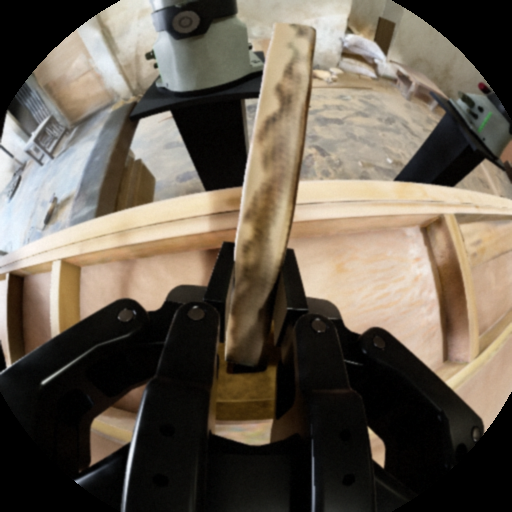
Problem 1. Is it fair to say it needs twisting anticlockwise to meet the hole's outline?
Yes
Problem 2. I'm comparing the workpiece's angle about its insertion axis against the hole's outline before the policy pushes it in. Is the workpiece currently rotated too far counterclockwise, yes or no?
No.
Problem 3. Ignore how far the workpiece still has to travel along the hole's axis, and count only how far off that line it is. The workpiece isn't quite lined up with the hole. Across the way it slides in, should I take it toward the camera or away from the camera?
toward
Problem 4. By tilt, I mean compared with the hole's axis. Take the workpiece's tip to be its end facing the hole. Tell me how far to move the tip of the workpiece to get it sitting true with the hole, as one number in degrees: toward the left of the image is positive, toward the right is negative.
-15°
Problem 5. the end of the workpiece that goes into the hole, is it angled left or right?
left
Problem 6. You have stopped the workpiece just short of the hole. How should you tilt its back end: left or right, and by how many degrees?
Left, 15°
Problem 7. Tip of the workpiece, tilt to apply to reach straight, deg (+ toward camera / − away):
4°
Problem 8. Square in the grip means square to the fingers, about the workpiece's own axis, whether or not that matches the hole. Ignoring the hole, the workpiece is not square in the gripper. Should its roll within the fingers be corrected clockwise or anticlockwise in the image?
Anticlockwise
